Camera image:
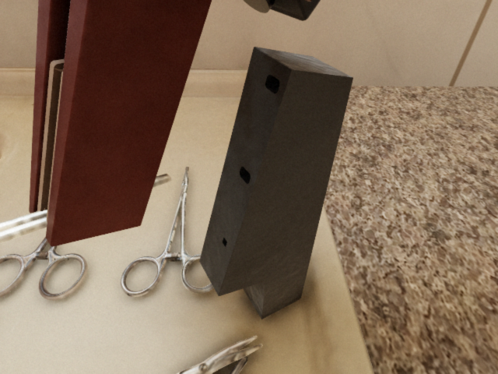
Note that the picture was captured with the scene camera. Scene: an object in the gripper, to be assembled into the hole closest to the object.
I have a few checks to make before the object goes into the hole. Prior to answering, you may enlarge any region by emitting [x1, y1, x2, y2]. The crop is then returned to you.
[160, 70, 300, 210]
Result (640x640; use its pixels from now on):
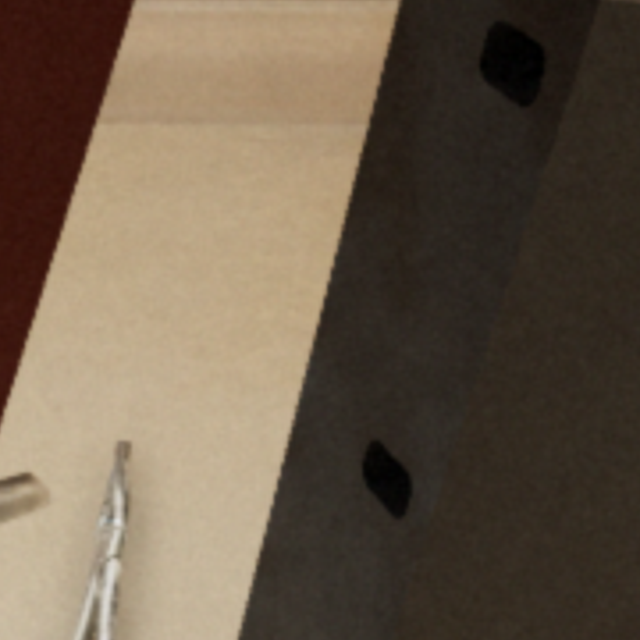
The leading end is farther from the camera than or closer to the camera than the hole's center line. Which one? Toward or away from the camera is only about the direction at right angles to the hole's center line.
Closer
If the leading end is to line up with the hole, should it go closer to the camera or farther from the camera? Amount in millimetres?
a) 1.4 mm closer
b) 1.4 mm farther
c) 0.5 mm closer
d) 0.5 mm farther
b
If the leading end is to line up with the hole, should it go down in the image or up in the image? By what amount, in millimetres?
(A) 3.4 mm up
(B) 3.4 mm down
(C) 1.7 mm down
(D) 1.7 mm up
C
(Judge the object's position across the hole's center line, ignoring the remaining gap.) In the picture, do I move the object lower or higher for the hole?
Move it lower in the picture.
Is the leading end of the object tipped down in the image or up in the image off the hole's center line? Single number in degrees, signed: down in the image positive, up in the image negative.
-12
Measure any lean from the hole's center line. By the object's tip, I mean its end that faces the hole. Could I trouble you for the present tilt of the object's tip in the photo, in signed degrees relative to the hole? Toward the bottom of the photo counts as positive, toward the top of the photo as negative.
-12°
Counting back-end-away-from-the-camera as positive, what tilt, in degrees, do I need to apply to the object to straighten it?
8 degrees
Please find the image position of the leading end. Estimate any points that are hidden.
[42, 487]
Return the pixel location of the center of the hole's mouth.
[386, 479]
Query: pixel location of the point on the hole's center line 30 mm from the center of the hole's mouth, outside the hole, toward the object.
[20, 514]
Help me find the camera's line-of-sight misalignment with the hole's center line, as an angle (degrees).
57
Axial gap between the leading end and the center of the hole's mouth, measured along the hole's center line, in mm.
28.8 mm
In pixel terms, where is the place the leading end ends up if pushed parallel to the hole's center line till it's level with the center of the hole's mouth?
[394, 457]
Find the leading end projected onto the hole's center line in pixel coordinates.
[37, 512]
